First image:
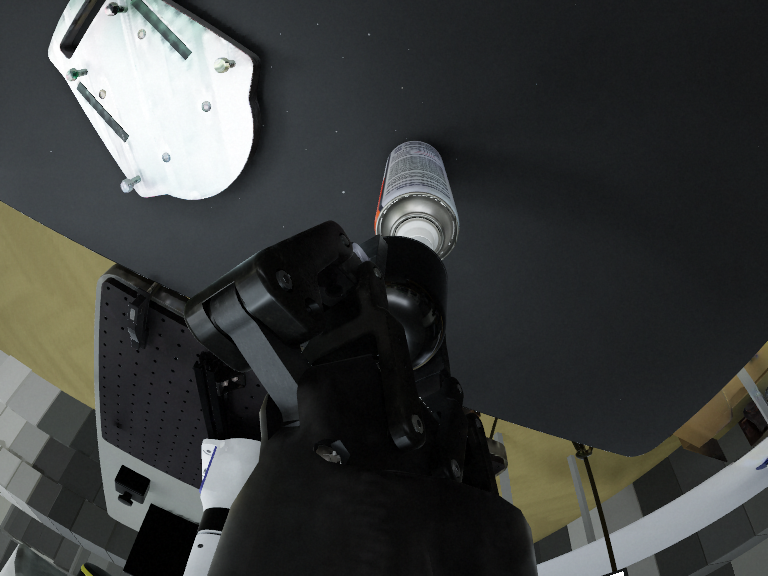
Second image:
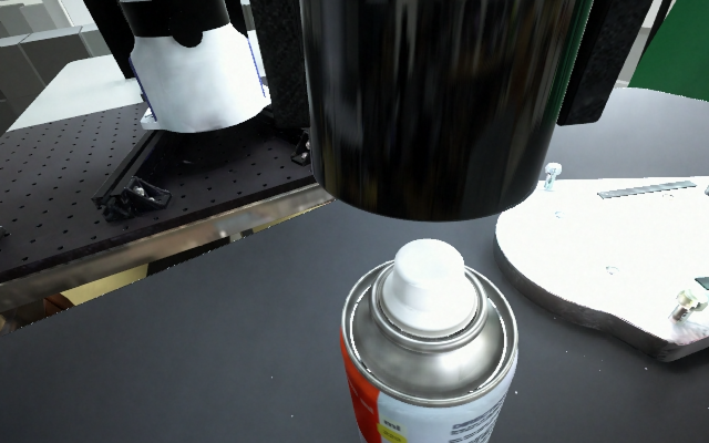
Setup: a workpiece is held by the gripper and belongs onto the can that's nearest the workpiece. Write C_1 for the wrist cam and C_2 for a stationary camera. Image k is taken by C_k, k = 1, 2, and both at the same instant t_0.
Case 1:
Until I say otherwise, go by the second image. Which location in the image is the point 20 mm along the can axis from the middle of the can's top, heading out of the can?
[432, 194]

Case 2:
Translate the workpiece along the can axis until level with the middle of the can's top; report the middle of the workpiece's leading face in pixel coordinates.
[418, 226]

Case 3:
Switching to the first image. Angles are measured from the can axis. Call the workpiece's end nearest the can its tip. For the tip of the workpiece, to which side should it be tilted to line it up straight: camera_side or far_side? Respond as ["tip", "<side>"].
["tip", "camera_side"]

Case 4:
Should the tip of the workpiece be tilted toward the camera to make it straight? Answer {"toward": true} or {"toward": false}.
{"toward": true}

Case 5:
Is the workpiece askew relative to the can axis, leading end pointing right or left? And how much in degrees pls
Right, 5°

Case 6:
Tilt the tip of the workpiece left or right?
Left

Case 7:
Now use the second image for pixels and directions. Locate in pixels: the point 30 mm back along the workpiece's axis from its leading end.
[433, 17]

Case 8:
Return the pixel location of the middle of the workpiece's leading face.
[419, 159]

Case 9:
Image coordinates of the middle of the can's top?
[428, 259]

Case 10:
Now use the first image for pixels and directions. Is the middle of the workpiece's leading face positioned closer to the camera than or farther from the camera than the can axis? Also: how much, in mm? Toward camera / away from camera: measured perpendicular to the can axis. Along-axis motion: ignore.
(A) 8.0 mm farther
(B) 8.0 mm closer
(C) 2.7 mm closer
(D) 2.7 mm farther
A

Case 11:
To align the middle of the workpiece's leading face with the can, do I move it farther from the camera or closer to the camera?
Closer

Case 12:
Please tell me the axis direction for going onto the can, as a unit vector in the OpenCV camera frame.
[0.06, -0.55, 0.84]

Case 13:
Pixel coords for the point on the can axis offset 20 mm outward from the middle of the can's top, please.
[418, 268]

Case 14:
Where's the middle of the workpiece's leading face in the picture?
[396, 282]

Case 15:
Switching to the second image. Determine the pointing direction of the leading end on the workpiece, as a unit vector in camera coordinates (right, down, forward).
[0.02, 0.81, 0.59]

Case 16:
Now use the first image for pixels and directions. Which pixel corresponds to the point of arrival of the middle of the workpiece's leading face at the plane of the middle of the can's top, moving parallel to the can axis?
[398, 262]

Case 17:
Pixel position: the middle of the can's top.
[417, 250]

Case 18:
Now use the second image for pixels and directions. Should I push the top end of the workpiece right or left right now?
Left

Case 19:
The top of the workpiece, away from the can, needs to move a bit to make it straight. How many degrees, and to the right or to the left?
4° to the left

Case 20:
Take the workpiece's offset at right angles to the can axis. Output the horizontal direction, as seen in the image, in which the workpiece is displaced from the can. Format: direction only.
left
